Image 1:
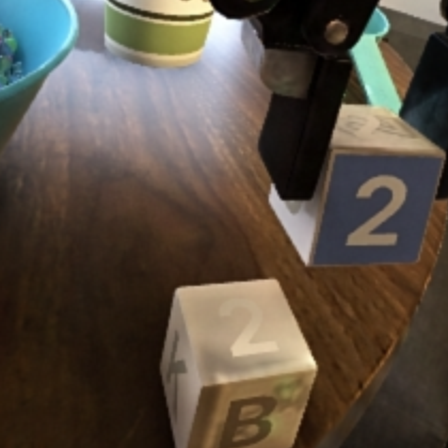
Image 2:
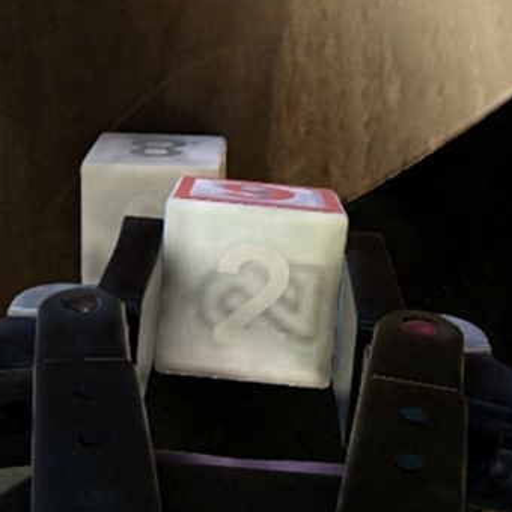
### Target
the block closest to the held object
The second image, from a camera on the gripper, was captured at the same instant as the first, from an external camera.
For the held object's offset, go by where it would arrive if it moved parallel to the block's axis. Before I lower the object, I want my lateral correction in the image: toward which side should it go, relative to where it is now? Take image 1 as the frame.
The left.
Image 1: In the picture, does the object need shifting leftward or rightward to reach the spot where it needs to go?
It needs shifting leftward.
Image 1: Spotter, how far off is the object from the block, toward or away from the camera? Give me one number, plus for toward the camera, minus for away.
-15 mm
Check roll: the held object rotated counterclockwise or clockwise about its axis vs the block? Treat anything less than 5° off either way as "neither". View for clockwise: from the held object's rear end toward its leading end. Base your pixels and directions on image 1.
neither
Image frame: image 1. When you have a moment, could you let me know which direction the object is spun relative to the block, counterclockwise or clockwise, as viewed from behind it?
Clockwise
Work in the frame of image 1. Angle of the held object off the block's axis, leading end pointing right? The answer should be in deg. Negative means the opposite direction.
+4
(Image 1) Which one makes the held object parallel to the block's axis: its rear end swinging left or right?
Right
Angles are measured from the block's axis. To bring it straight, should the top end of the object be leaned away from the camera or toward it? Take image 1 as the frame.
Lean it 7 degrees toward the camera.
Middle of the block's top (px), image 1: [243, 325]
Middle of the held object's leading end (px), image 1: [338, 231]
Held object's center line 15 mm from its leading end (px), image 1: [350, 178]
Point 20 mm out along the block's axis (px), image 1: [260, 262]
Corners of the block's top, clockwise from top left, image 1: [174, 285], [277, 276], [320, 368], [200, 387]
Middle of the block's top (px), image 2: [150, 232]
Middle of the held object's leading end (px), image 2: [250, 259]
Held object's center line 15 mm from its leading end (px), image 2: [249, 276]
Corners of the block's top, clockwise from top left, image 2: [80, 162], [221, 167], [217, 299], [81, 294]
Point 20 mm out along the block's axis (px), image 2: [139, 263]
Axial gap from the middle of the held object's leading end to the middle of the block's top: 25 mm
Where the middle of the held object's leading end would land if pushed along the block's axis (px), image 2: [252, 220]
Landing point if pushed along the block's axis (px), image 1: [315, 305]
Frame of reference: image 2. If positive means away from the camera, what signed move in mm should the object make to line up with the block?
+7 mm
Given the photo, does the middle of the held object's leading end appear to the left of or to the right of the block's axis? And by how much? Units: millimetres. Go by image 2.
21 mm right
